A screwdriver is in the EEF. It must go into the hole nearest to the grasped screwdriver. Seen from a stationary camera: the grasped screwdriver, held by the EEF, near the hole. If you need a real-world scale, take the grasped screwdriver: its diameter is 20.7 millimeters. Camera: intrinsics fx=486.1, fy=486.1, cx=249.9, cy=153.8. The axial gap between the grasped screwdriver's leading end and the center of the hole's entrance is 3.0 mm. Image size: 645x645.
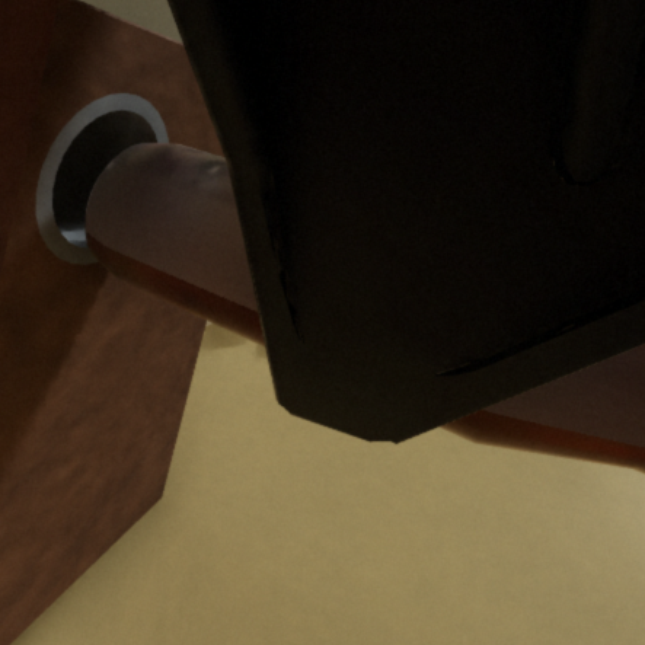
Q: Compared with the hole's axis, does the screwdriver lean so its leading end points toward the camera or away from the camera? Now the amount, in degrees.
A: Toward, 3 degrees
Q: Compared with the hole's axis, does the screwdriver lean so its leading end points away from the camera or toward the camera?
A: Toward
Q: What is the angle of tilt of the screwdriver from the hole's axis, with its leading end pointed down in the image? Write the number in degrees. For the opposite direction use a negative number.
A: 1
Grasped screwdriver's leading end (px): x=123, y=200
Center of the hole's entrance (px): x=112, y=180
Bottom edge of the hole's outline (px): x=82, y=247
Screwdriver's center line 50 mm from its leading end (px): x=486, y=336
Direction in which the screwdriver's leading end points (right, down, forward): [-0.88, -0.25, 0.40]
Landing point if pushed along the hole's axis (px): x=108, y=194
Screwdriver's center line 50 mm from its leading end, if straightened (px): x=485, y=348
